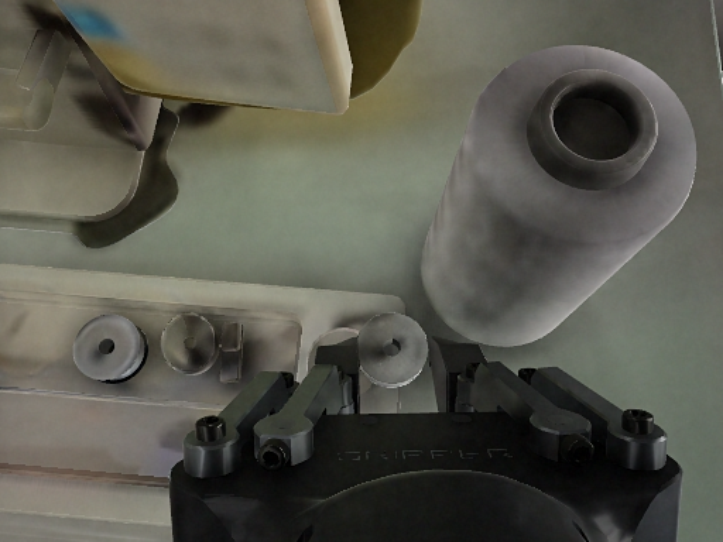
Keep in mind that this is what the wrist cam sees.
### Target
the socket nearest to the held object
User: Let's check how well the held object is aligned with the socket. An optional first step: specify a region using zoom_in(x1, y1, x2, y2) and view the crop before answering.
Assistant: zoom_in(250, 270, 490, 510)
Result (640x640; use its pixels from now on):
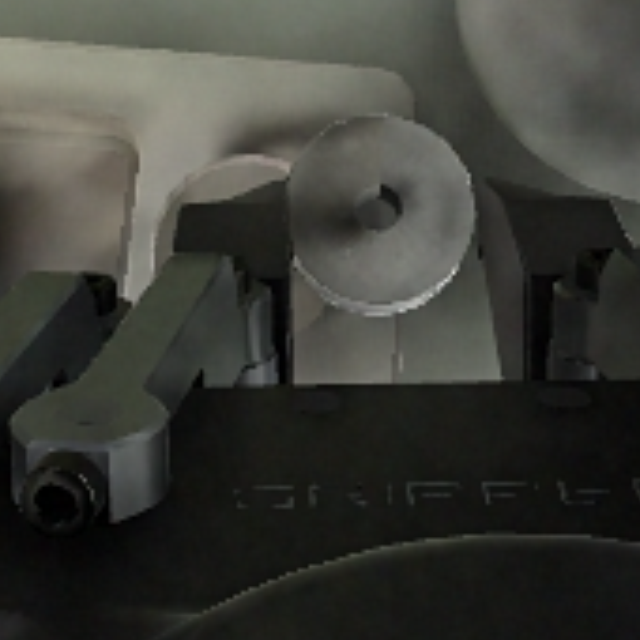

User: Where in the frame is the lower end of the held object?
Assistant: [375, 222]

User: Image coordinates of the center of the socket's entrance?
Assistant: [247, 248]

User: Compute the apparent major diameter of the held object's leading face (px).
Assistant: 185 px

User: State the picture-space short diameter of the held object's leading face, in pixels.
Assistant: 181 px

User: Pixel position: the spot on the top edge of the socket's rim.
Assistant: [247, 153]

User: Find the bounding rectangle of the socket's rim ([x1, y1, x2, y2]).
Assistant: [150, 153, 344, 347]

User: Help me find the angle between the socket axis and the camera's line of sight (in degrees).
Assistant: 9.7°

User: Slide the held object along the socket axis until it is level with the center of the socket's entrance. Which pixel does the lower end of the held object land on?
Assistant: [372, 232]

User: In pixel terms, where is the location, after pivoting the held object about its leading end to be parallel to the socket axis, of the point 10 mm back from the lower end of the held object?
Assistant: [379, 208]

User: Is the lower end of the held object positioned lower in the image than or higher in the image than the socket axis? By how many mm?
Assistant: Higher, 2.4 mm

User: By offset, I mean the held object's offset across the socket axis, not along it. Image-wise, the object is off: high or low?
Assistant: High
